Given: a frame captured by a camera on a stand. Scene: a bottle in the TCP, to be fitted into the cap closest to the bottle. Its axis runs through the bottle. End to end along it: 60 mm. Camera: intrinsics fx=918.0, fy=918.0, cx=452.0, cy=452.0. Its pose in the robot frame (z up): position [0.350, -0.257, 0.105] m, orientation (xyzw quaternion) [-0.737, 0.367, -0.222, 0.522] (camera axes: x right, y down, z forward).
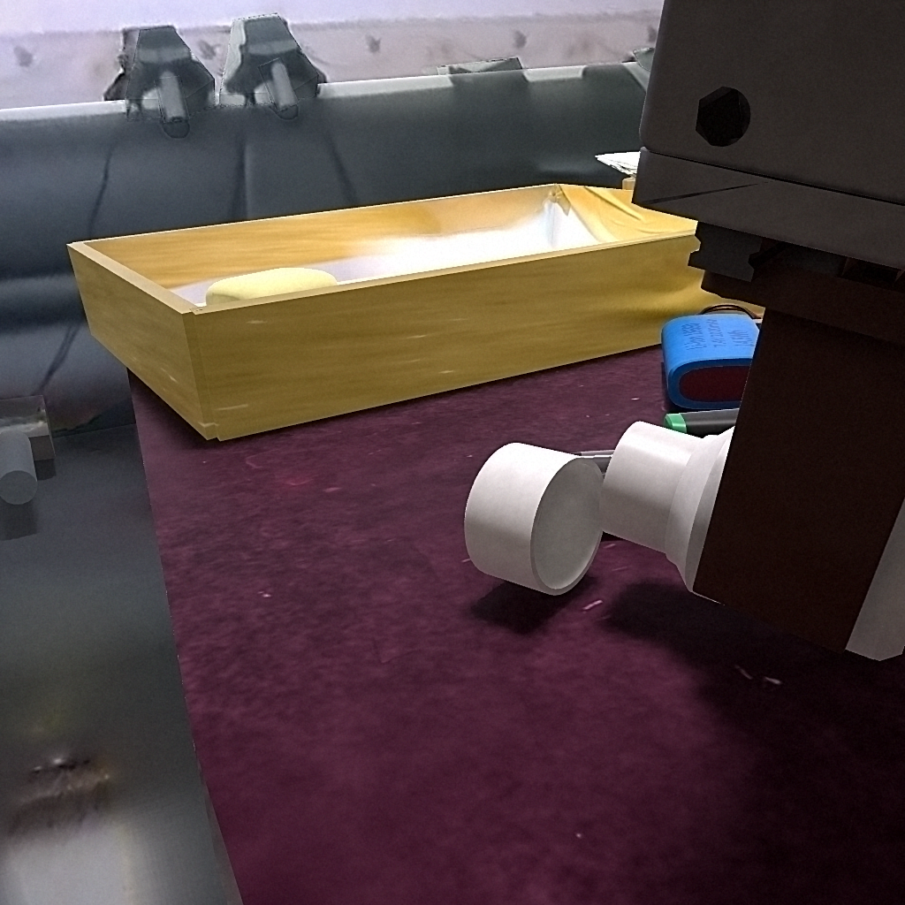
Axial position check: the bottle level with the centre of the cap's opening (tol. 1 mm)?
no
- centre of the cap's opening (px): (570, 526)
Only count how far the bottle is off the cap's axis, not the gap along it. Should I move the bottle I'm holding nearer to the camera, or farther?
I should move it nearer.
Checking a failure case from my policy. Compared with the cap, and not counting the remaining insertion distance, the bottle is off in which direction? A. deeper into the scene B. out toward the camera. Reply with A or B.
A
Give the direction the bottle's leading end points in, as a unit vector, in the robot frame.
[-0.10, 0.99, 0.14]
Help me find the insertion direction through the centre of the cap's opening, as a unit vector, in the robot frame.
[0.00, 1.00, 0.00]
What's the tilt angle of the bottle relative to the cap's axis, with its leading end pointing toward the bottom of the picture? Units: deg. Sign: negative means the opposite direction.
-4
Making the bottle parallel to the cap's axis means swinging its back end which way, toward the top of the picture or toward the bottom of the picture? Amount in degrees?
up, 4°
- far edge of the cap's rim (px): (600, 532)
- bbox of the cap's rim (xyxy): [534, 463, 603, 589]
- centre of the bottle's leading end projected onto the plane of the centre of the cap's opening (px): (592, 470)
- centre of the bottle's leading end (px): (624, 477)
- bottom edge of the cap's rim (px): (555, 589)
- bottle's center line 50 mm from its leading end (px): (871, 555)
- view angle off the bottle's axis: 72°
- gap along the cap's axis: 7.9 mm
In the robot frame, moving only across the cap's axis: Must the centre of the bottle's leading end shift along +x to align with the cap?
no
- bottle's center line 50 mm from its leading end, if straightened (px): (871, 533)
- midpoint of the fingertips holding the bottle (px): (800, 556)
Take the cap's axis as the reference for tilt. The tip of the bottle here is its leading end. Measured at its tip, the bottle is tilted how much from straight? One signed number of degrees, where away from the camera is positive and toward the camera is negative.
-9°
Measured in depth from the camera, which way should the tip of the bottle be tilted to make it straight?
Away from the camera
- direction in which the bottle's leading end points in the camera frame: [-0.83, -0.28, 0.48]
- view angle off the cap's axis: 61°
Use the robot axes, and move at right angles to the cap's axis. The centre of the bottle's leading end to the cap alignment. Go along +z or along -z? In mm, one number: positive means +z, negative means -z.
-9.9
